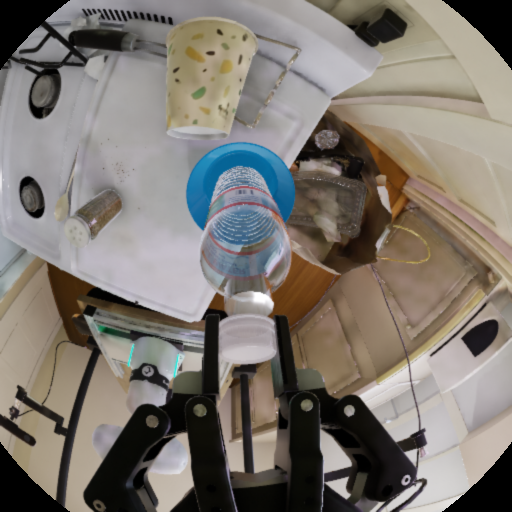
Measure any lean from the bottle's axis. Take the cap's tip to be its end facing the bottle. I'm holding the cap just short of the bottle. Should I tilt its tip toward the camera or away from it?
Away from the camera.

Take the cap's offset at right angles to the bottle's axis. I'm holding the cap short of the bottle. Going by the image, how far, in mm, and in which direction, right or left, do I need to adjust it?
2.0 mm, right

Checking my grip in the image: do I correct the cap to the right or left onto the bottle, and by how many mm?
Right, 2.0 mm

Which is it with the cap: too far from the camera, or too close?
Too far from the camera, 5.3 mm.
